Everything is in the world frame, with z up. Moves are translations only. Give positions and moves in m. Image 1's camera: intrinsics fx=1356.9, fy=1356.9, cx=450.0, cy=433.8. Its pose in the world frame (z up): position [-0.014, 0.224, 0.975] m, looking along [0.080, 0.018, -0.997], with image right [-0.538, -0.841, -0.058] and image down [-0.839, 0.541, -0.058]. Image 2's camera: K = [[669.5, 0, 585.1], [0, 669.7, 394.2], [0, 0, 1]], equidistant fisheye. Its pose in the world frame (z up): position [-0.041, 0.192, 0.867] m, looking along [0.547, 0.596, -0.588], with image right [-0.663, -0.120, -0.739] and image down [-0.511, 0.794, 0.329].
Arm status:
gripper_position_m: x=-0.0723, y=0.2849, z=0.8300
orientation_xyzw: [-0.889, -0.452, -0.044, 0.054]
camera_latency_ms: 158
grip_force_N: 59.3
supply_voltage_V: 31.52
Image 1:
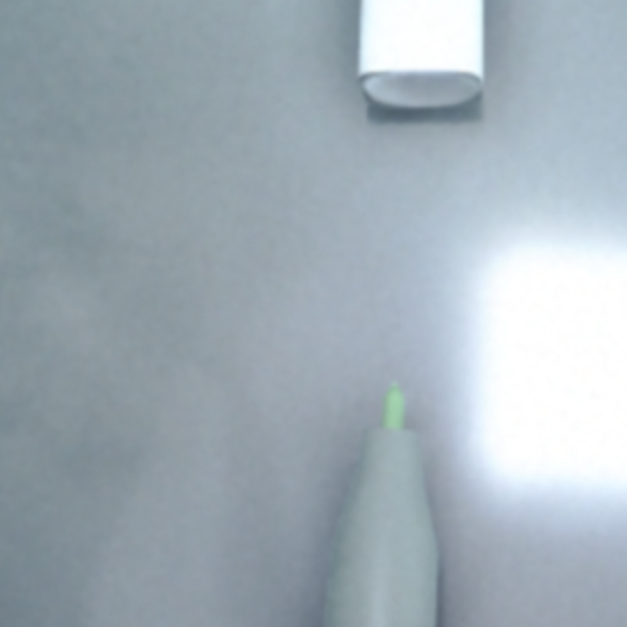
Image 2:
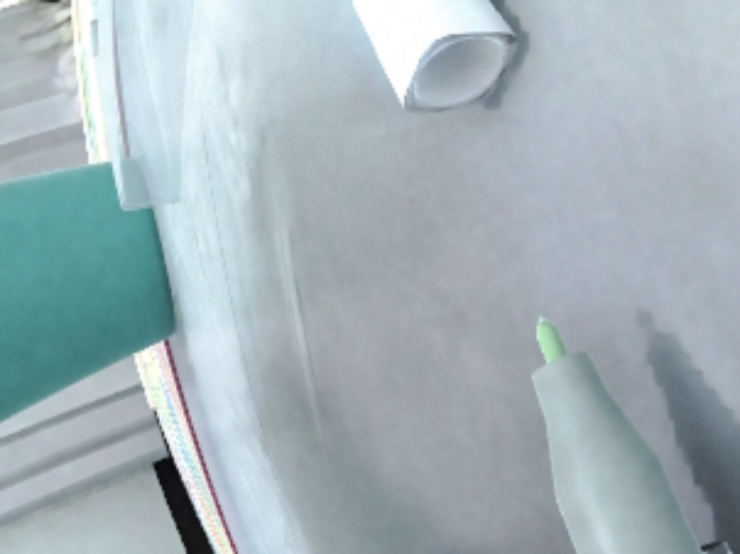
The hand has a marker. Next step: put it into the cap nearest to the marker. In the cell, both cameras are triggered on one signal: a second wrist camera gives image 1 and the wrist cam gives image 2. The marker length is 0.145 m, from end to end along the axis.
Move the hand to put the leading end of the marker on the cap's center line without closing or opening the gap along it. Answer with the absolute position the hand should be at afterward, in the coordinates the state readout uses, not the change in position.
x=-0.0734, y=0.2833, z=0.8235
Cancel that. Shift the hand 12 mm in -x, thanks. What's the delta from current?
x=-0.0120, y=0.0000, z=0.0000
